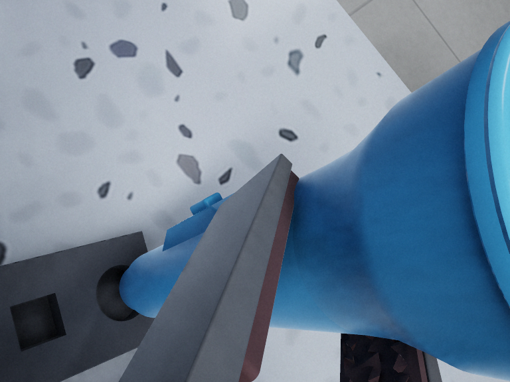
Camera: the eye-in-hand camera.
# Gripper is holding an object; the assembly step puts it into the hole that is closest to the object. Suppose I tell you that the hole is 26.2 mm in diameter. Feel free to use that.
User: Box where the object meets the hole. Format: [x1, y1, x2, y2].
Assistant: [60, 182, 260, 382]
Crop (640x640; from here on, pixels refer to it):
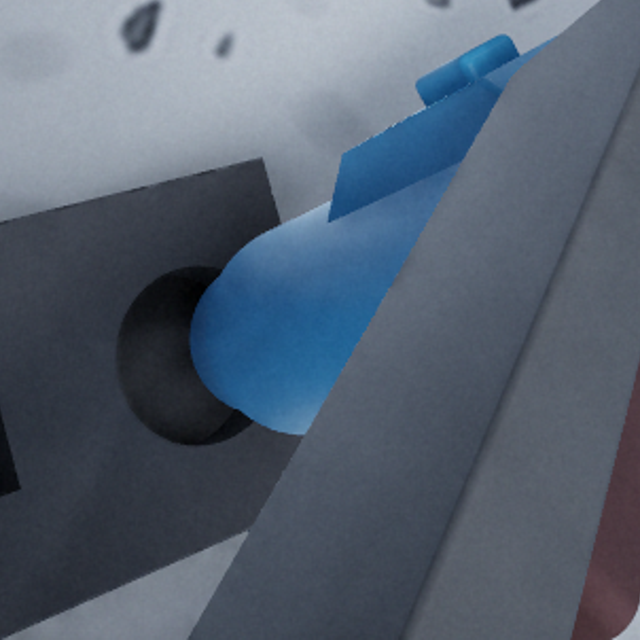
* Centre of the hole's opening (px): x=201, y=354
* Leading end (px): x=263, y=336
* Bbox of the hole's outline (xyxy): [115, 266, 280, 445]
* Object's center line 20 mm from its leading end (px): x=305, y=327
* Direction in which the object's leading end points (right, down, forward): [-0.49, 0.23, 0.84]
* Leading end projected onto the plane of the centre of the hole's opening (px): x=254, y=338
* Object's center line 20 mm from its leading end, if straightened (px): x=332, y=320
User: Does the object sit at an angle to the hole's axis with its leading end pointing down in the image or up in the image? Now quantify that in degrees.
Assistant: 0 deg
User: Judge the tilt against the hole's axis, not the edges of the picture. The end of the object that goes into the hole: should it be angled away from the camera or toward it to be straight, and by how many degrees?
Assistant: Toward the camera, 12°
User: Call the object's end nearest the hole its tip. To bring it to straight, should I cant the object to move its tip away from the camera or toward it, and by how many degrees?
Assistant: Tip toward the camera, 12°
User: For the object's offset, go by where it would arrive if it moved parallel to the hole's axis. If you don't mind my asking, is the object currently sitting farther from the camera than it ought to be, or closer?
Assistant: farther
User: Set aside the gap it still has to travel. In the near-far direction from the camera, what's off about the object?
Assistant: It's too far from the camera.
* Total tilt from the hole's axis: 12 deg
